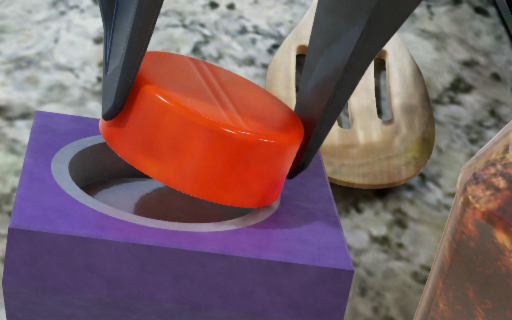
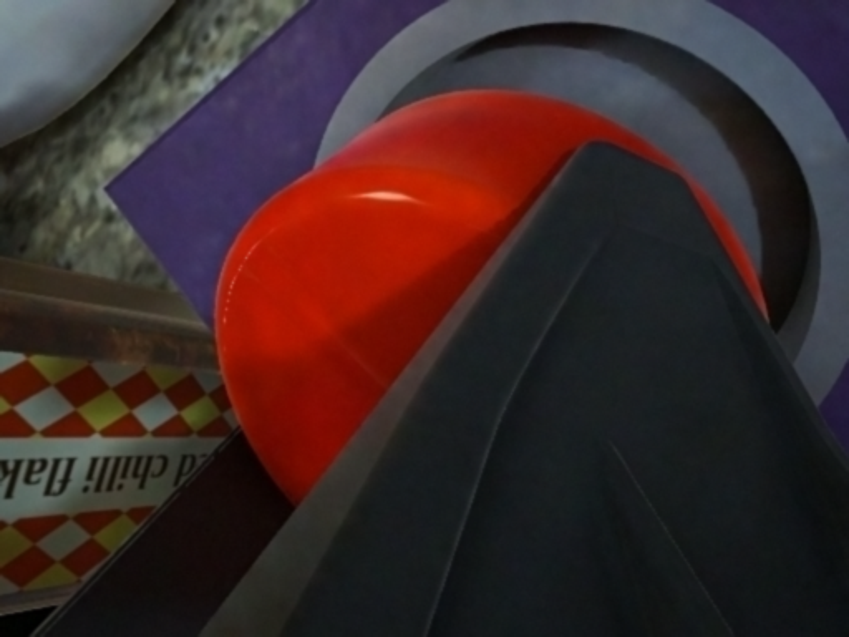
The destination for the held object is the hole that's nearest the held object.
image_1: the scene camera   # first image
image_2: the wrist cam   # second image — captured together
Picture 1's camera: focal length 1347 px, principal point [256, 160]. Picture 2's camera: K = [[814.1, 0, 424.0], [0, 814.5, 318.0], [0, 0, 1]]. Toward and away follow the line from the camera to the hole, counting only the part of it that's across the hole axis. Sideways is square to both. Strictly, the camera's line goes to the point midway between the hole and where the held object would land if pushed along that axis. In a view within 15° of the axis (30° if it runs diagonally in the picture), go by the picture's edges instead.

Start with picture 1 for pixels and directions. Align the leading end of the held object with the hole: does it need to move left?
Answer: Yes
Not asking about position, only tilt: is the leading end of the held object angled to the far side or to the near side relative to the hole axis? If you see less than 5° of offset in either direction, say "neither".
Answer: neither
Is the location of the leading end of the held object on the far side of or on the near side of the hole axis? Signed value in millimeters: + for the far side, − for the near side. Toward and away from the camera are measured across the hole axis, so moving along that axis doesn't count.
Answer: 2
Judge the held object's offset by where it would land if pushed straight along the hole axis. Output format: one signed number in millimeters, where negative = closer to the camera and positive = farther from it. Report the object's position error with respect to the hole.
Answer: 2
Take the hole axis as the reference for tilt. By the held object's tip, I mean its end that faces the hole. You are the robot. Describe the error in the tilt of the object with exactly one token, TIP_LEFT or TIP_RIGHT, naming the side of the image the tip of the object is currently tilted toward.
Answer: TIP_LEFT
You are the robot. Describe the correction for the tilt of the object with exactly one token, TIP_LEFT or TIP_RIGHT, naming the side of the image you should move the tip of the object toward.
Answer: TIP_RIGHT
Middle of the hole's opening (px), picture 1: [167, 178]
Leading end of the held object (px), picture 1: [190, 158]
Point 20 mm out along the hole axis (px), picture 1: [177, 115]
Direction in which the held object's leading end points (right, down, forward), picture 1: [-0.38, 0.87, 0.32]
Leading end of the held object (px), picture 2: [514, 327]
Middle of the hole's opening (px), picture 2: [557, 273]
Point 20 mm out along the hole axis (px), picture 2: [521, 342]
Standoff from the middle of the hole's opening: 7 mm
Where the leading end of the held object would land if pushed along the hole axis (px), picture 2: [526, 306]
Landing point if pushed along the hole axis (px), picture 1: [186, 178]
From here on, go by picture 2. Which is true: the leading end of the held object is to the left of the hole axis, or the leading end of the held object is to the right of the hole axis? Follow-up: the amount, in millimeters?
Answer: 1 mm left
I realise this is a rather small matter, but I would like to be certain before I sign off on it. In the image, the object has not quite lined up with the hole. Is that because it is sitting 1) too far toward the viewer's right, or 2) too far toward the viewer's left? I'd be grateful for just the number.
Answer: 2
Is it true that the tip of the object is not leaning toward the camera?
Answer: No
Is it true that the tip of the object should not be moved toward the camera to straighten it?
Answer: Yes
